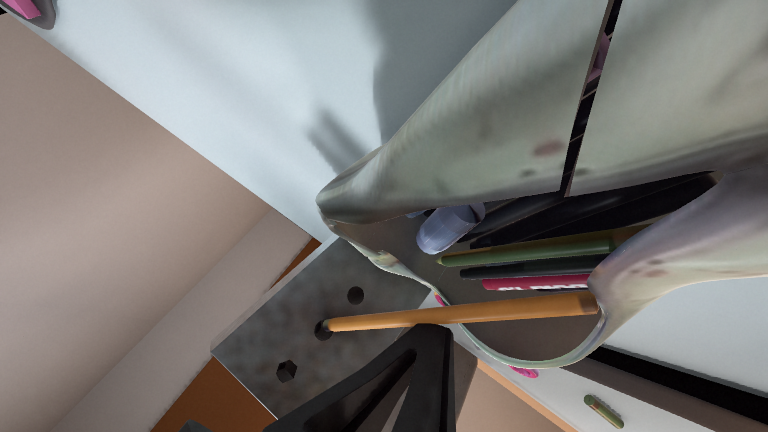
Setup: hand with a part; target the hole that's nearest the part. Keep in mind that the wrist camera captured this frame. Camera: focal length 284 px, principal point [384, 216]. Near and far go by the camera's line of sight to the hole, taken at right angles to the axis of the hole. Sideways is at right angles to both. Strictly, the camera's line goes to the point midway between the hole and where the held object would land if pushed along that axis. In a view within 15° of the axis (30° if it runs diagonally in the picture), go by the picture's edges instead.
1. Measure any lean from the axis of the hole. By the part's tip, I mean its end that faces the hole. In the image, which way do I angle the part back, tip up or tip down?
Tip up

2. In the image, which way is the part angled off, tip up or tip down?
Tip down

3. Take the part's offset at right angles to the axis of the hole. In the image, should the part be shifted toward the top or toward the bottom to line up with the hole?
Toward the bottom

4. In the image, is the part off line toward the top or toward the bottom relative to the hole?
Toward the top

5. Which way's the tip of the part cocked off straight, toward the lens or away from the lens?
Toward

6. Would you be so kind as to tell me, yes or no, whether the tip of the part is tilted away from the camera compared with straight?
No
